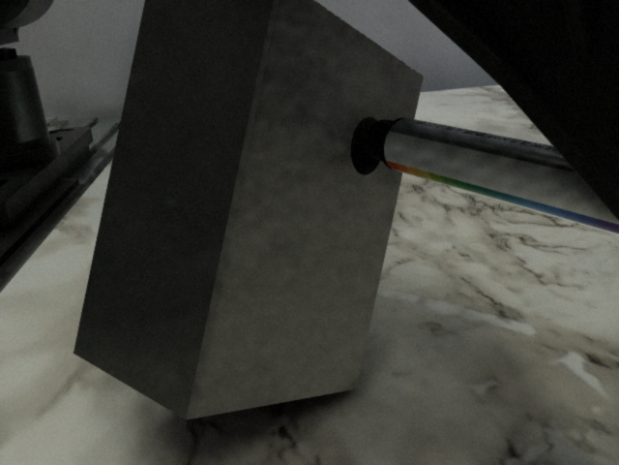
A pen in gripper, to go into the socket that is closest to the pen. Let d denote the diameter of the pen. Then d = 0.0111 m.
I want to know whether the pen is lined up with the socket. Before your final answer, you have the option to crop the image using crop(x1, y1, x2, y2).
crop(330, 0, 580, 250)
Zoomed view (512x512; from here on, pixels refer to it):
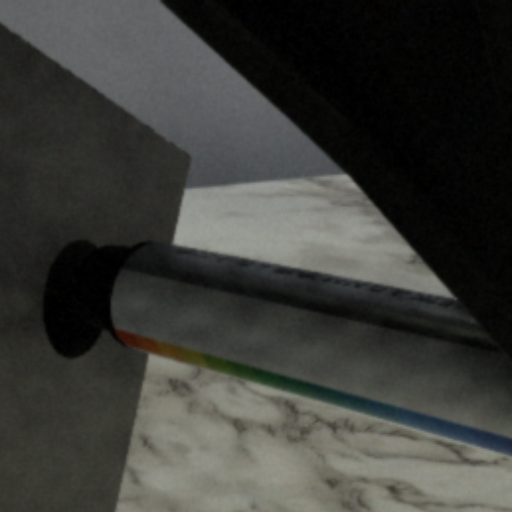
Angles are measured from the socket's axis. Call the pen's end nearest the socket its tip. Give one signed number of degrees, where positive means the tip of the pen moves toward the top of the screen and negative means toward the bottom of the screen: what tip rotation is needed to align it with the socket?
-6
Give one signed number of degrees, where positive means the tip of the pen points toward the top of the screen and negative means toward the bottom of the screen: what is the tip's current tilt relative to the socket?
6
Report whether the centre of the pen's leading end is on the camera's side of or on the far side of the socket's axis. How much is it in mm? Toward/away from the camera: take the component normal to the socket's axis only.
Camera's side, 1 mm
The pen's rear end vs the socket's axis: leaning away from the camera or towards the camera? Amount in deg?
Towards, 15°
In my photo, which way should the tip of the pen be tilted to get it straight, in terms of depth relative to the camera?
Toward the camera
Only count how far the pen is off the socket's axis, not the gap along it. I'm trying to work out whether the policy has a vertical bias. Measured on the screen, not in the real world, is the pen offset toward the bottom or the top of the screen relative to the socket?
Top
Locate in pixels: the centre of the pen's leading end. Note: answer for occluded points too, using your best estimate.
(102, 285)
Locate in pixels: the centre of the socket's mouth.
(77, 299)
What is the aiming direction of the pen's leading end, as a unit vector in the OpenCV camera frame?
[-0.56, -0.28, 0.78]
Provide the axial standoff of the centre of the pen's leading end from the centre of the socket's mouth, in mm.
3 mm
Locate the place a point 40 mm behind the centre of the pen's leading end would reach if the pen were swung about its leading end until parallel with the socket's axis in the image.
(488, 322)
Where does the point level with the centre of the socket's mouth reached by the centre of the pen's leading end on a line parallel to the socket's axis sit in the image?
(76, 282)
